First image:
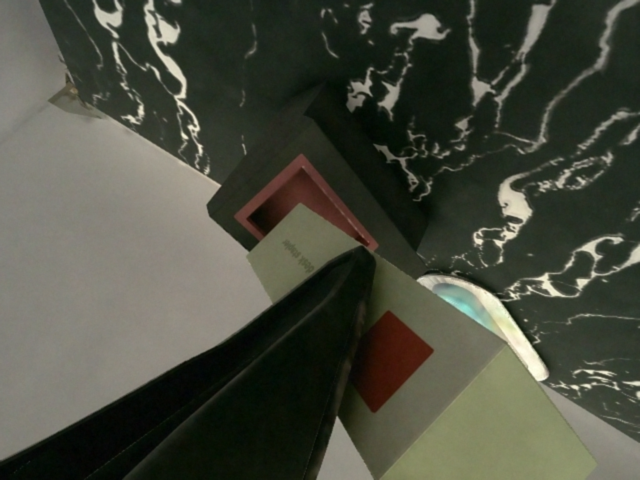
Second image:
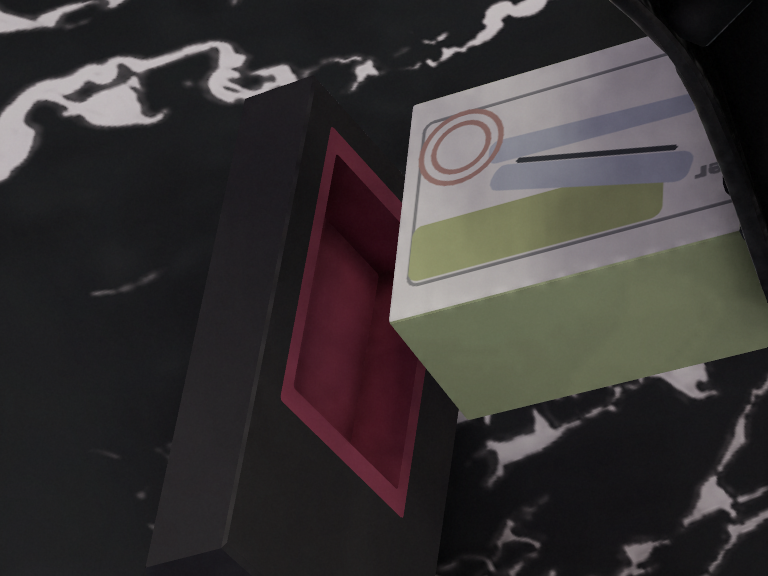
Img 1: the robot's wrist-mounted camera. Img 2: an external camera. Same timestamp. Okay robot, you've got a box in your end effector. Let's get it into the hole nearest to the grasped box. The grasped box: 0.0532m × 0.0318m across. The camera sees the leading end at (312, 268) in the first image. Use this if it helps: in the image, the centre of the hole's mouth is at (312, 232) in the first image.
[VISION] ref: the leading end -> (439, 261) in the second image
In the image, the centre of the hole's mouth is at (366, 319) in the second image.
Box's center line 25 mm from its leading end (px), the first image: (334, 291)
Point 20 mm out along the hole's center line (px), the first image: (326, 248)
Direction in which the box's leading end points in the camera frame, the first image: [-0.36, -0.30, 0.89]
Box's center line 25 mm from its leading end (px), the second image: (559, 229)
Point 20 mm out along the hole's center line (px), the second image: (453, 294)
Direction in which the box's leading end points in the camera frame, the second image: [-0.88, 0.24, 0.41]
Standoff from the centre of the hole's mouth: 23.3 mm
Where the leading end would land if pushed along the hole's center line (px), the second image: (337, 292)
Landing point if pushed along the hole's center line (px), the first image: (297, 247)

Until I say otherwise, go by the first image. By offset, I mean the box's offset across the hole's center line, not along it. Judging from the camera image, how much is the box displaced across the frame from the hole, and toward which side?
7.6 mm toward the left

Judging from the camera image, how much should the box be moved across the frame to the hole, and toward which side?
7.6 mm toward the right

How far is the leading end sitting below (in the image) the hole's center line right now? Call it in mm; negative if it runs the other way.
+6.9

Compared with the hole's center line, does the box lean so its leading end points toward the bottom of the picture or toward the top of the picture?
Down

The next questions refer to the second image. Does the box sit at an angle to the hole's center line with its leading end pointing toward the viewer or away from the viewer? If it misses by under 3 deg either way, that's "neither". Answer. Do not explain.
Toward
